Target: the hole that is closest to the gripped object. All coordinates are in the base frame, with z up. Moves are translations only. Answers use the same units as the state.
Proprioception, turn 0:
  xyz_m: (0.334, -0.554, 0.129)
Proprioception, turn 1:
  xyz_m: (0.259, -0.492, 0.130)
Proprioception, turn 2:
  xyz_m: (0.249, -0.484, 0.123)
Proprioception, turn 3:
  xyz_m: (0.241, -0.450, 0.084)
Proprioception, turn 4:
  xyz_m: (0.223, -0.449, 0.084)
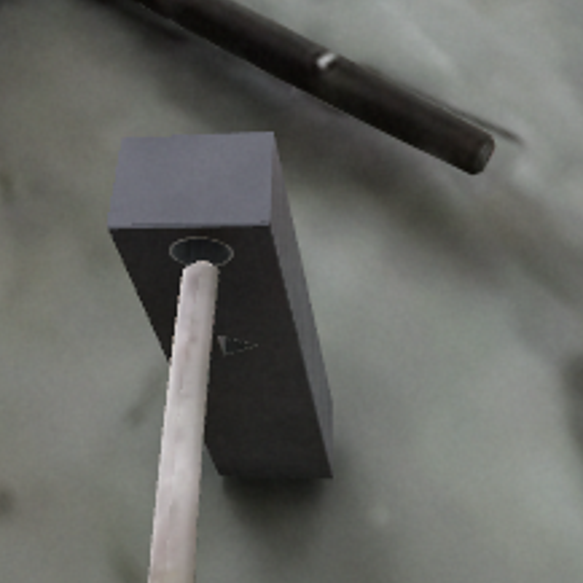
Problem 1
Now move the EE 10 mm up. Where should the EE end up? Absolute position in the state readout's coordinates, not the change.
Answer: (0.223, -0.449, 0.094)
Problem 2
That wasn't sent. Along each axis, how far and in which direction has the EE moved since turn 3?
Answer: (-0.018, 0.001, 0.000)
